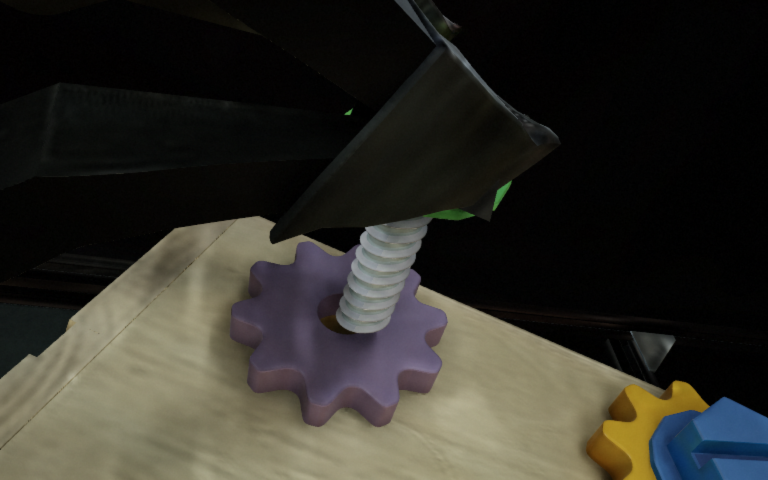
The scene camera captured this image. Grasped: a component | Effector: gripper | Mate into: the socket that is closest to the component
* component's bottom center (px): (358, 320)
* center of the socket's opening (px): (344, 313)
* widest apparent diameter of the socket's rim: 54 px
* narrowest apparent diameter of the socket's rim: 39 px
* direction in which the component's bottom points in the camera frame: [-0.26, 0.72, 0.64]
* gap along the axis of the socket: 4.6 mm
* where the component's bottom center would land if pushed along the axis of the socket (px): (354, 333)
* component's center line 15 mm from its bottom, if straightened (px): (371, 275)
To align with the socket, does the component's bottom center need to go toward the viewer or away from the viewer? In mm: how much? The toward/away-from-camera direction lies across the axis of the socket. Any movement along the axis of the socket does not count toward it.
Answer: 5.4 mm away
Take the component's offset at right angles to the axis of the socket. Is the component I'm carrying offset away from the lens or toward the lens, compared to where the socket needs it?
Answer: It's offset toward the lens.
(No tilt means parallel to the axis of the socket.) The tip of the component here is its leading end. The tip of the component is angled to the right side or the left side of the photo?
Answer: It is angled to the left side.
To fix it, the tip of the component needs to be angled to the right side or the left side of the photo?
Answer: It needs to be angled to the right side.
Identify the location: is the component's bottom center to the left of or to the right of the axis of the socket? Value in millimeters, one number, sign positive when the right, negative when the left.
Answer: 3.7
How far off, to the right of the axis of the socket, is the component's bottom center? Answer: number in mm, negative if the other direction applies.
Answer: 3.7
